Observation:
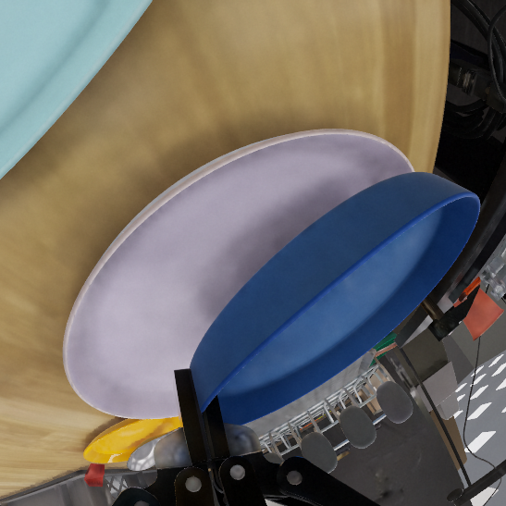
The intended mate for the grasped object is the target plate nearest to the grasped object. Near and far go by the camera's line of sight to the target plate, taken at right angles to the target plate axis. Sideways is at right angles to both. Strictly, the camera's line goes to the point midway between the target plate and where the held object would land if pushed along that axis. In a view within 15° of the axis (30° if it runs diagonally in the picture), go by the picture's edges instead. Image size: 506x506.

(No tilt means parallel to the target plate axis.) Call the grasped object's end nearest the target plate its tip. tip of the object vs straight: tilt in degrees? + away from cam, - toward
-2.6°
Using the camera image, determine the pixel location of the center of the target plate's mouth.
(274, 325)
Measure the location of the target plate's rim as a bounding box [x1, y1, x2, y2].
[67, 135, 418, 416]
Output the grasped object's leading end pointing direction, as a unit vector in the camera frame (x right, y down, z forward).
[-0.44, -0.73, 0.52]
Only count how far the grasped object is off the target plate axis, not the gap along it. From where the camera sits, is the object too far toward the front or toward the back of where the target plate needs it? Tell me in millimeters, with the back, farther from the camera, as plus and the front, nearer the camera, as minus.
-13.9 mm
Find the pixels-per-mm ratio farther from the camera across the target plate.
0.6
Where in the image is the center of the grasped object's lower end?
(332, 306)
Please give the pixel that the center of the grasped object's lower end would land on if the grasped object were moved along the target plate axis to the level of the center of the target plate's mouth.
(315, 283)
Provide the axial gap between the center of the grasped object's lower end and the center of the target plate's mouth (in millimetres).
17.2 mm
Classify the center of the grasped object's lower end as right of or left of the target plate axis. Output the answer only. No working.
Right
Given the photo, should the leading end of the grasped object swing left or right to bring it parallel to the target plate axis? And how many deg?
Right, 0.8°
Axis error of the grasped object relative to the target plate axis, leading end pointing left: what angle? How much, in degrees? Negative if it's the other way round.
0.8
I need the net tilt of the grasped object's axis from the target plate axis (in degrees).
2.7°
